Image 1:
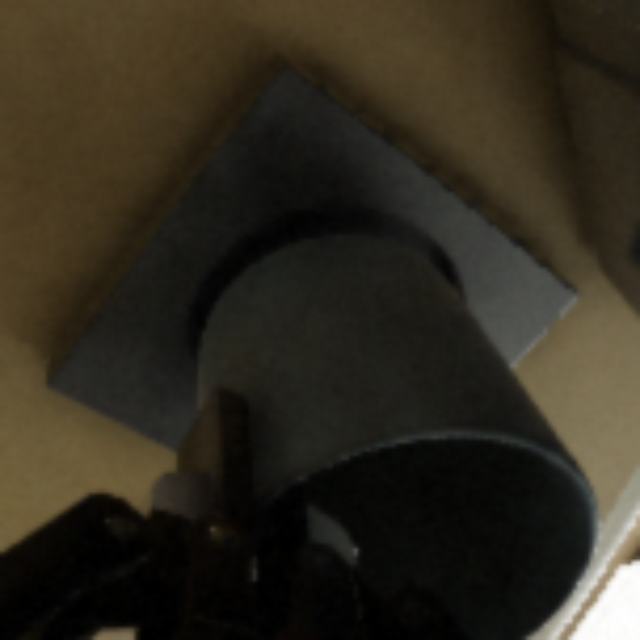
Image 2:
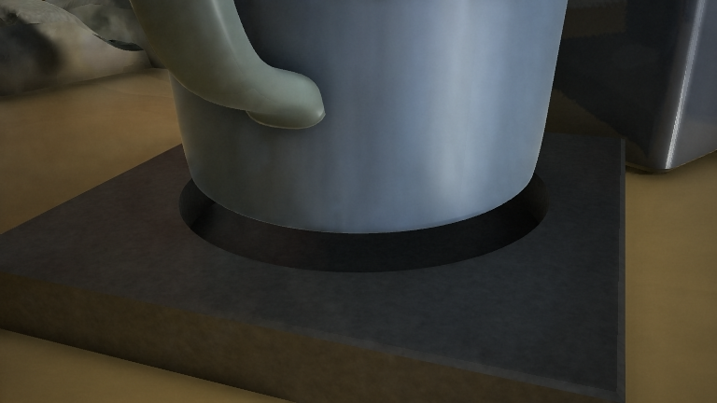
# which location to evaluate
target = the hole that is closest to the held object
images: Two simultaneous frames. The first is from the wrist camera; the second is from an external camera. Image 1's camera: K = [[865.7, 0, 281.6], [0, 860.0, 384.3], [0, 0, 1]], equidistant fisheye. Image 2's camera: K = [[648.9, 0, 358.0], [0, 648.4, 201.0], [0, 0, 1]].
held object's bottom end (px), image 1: [333, 352]
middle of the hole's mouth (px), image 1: [330, 337]
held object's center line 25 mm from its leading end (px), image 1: [351, 405]
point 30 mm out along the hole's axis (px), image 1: [351, 394]
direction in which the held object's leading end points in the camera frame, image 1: [-0.14, -0.59, 0.79]
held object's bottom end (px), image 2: [361, 154]
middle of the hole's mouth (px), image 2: [363, 184]
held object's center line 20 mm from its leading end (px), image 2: [361, 69]
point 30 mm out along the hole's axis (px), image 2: [361, 57]
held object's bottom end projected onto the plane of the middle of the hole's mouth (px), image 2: [362, 185]
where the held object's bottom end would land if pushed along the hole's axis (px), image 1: [328, 339]
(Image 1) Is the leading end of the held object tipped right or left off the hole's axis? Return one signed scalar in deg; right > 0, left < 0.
1
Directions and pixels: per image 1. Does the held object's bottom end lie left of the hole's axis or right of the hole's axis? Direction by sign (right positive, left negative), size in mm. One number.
-0.5
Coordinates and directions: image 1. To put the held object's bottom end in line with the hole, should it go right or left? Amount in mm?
right, 0.5 mm
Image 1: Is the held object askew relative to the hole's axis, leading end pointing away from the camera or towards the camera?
towards
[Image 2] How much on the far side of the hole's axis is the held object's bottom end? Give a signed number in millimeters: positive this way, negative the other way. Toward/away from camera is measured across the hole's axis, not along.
-0.5
